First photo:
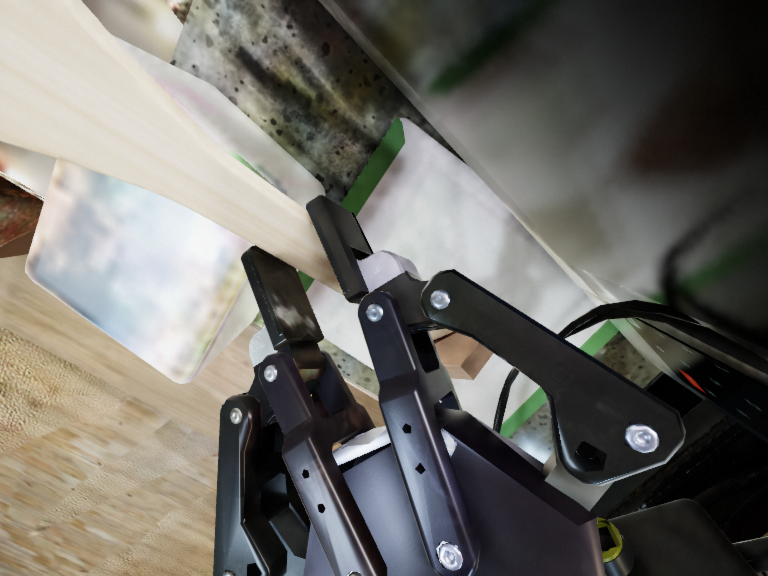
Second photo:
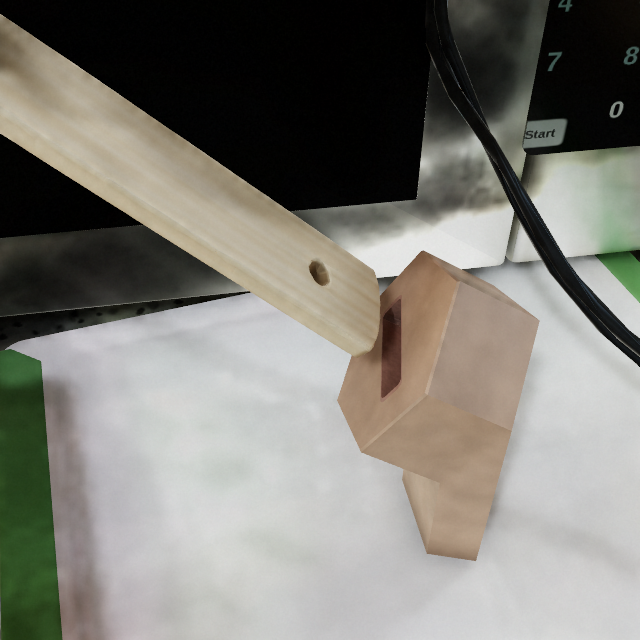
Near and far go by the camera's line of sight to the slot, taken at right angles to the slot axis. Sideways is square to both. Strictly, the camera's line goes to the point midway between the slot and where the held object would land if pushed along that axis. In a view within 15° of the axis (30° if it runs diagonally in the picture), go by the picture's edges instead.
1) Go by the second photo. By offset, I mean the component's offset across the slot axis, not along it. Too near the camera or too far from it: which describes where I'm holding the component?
Too near the camera.
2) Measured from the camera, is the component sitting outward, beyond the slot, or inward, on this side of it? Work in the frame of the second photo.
Inward
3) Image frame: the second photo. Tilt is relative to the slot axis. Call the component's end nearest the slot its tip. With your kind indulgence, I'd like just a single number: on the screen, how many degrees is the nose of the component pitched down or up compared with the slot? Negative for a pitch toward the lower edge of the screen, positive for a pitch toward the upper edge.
-7.4°
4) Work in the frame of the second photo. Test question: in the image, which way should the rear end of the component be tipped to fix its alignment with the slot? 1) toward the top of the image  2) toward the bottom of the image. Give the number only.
2
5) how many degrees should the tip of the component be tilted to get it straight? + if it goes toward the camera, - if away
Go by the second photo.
+11.8°
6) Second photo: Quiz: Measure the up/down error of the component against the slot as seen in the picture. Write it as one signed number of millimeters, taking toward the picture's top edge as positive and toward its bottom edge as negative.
+5.0 mm
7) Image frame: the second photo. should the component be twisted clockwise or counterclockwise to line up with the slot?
counterclockwise
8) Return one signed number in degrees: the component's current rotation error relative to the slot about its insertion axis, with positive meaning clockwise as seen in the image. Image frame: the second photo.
4.7
